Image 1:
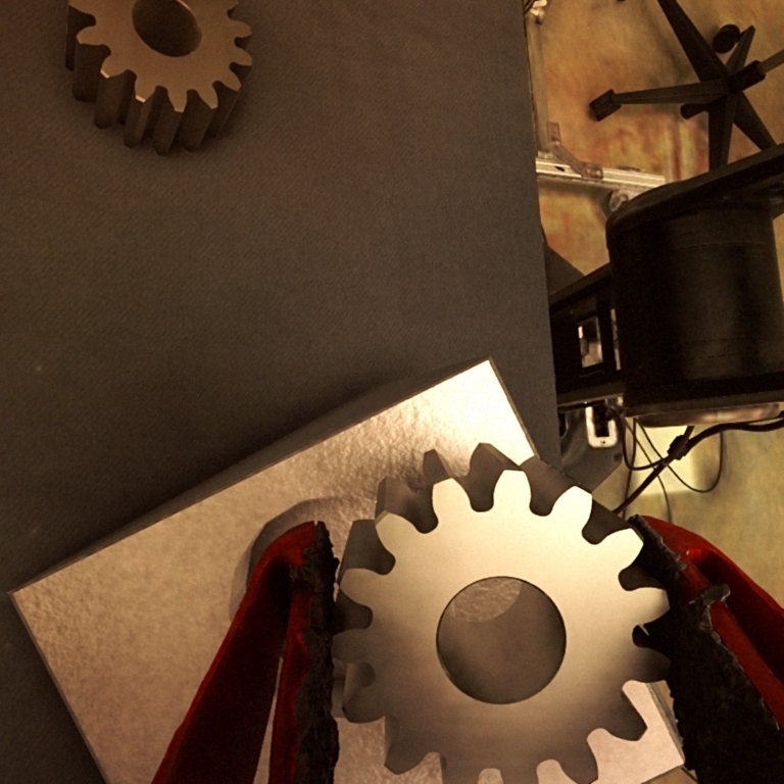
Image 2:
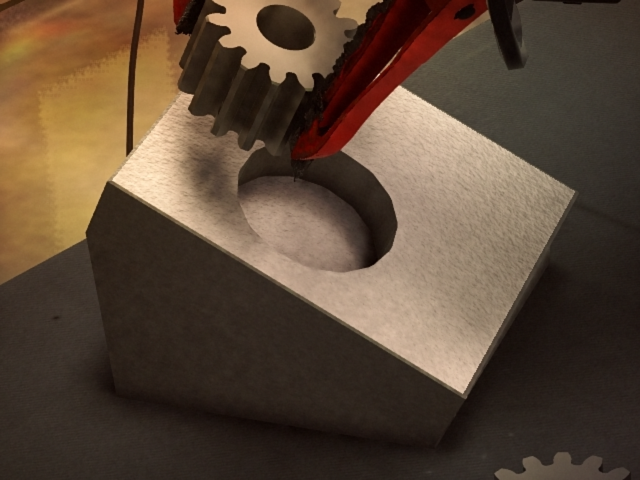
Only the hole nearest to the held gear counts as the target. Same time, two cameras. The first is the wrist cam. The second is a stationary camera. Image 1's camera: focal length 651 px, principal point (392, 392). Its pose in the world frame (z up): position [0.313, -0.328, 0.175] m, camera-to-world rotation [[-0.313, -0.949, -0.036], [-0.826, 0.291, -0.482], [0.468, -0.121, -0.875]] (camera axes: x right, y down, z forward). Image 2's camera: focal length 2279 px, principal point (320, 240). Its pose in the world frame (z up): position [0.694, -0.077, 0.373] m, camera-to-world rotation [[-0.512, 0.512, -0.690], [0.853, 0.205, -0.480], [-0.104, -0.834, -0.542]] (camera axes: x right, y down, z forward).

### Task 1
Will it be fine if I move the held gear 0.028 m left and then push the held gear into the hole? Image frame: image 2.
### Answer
No. That move goes the wrong way. Shift the held gear 0.028 m right. Then guide it straight in.
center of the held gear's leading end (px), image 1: (474, 573)
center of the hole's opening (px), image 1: (342, 607)
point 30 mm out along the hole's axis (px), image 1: (325, 679)
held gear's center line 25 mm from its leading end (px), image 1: (500, 639)
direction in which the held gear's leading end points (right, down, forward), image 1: [0.00, -0.04, 1.00]
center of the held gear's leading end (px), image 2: (254, 94)
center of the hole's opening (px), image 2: (317, 204)
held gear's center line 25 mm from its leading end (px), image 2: (285, 27)
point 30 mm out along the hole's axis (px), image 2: (356, 131)
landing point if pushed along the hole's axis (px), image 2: (224, 158)
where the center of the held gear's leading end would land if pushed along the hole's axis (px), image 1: (459, 533)

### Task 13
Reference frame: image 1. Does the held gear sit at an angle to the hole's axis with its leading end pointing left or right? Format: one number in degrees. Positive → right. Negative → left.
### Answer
0

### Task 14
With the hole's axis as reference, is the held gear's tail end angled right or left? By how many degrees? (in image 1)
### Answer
0°

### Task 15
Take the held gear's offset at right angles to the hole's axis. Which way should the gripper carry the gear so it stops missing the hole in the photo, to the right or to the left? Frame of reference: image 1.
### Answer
It should carry it to the left.

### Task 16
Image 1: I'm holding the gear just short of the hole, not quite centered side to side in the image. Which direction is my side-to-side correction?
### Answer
Leftward.
